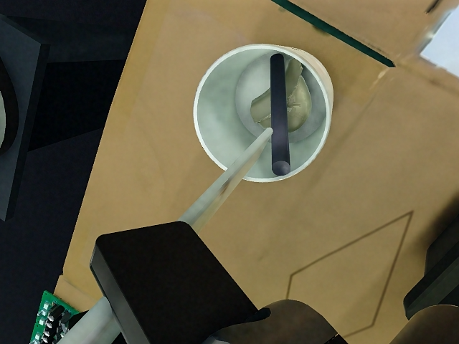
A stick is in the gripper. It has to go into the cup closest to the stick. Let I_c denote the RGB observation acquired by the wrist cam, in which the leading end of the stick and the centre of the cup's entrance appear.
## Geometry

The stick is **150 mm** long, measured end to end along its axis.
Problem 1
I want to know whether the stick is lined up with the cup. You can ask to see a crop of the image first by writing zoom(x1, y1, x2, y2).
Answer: zoom(130, 40, 410, 320)
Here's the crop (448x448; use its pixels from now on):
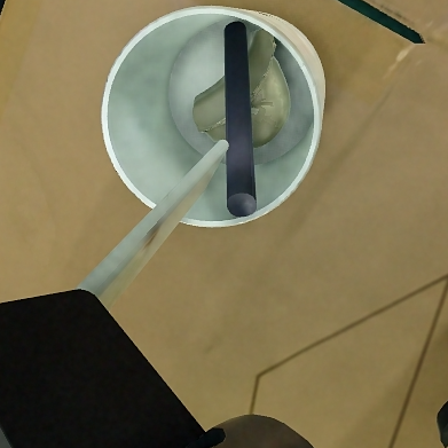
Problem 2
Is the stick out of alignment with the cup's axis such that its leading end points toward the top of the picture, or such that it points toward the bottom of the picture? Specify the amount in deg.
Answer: 0°
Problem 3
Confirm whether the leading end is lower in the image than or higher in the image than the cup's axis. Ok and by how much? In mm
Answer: 10.2 mm lower
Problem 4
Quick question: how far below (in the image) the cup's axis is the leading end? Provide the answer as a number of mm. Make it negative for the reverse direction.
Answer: 10.2
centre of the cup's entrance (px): (204, 123)
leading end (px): (211, 166)
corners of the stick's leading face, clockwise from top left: (220, 137), (230, 143), (202, 193), (192, 187)
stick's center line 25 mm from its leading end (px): (192, 188)
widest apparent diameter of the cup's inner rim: 212 px
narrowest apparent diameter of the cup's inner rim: 207 px
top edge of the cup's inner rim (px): (207, 9)
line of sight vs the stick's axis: 20°
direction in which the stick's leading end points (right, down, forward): [0.31, -0.33, 0.89]
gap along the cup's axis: 21.2 mm
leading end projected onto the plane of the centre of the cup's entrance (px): (223, 152)
